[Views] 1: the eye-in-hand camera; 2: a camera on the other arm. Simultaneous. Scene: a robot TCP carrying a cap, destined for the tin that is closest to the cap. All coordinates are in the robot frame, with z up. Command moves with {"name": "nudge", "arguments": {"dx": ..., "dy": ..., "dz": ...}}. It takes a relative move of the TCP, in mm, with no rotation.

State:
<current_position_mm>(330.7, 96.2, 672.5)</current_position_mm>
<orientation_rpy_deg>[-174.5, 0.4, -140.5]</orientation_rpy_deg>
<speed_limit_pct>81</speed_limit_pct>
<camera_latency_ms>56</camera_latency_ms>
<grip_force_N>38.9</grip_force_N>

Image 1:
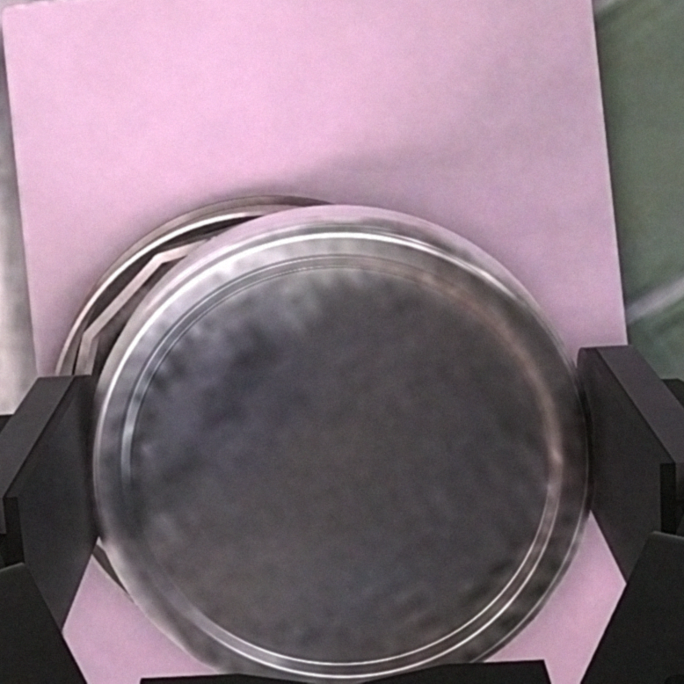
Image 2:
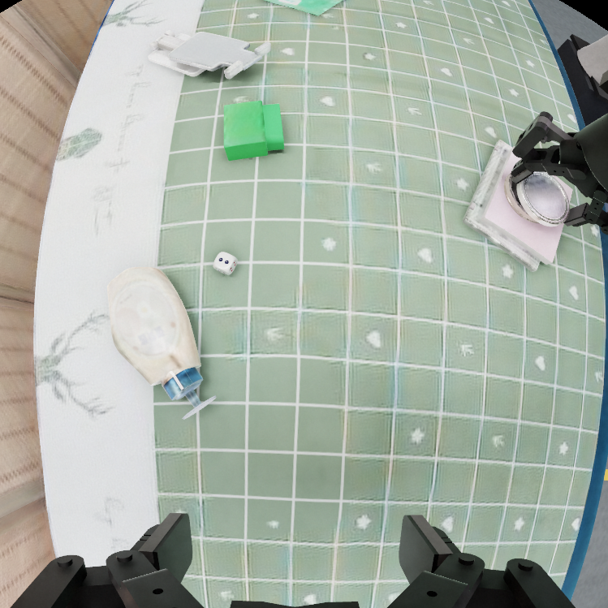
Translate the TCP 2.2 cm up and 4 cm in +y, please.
{"name": "nudge", "arguments": {"dx": 0.0, "dy": 40.0, "dz": 22.0}}

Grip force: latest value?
38.9 N
